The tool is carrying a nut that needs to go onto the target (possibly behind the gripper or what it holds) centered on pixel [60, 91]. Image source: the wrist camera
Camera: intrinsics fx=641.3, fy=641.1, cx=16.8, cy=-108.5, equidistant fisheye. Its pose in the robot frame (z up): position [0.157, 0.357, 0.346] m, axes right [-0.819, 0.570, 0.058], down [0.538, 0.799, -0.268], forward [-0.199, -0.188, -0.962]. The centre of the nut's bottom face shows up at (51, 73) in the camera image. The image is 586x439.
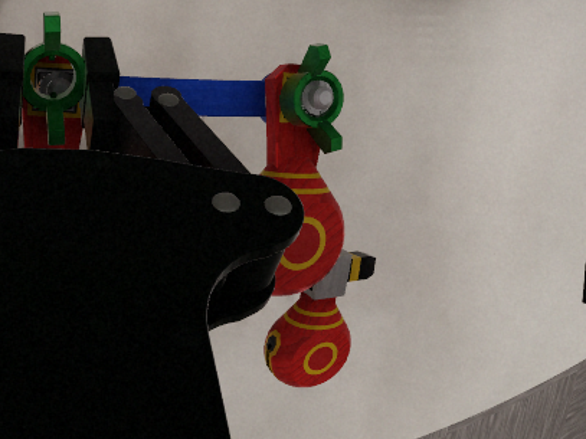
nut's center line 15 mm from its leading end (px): (54, 79)
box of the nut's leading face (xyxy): [18, 41, 84, 106]
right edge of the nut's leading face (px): (85, 73)
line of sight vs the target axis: 7.5°
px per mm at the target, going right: 3.7
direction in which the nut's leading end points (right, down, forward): [0.01, 0.18, 0.98]
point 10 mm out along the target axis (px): (65, 92)
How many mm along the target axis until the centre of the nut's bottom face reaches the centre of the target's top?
Hard to tell when looking along the axis: roughly 0 to 16 mm. A look from the side would help.
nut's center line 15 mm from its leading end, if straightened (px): (58, 74)
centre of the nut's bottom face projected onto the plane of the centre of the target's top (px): (51, 73)
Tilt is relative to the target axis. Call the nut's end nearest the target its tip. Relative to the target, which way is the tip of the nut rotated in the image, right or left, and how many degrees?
Right, 4.1 degrees
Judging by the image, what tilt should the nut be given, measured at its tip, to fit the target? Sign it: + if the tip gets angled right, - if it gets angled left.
-4.1°
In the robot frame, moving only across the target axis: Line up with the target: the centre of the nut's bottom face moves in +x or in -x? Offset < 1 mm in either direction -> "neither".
neither
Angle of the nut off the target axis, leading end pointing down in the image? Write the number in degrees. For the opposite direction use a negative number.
-5.1
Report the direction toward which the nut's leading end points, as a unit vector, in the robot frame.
[-0.11, -0.03, -0.99]
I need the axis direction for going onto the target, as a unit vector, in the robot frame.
[0.00, 0.00, -1.00]
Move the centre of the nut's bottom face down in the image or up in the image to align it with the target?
down
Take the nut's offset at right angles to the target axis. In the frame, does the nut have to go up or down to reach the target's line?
It has to go down in the frame.
